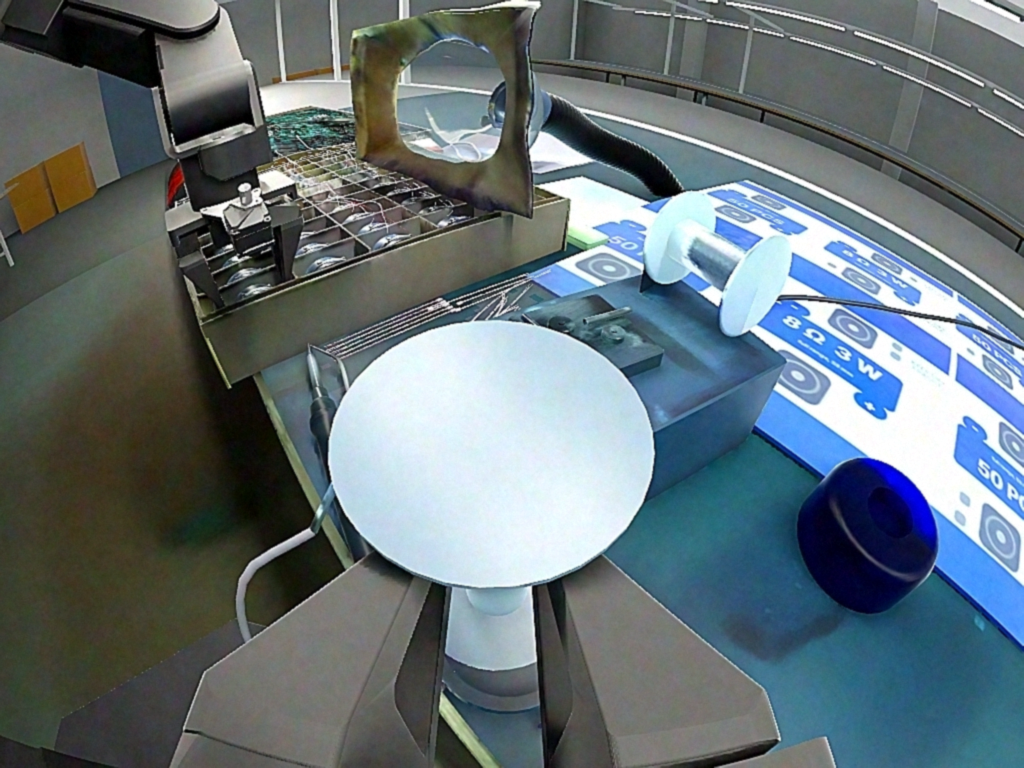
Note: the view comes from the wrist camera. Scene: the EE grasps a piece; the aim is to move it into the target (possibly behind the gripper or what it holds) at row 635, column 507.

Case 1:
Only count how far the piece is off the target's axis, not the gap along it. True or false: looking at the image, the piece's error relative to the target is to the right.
False
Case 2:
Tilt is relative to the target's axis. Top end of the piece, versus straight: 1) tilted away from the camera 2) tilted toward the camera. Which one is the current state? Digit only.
2
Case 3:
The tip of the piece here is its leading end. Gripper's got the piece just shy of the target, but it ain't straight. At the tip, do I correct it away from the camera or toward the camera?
Toward
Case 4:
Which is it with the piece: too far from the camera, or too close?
Too close to the camera, 6.6 mm.
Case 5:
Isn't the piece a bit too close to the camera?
Yes
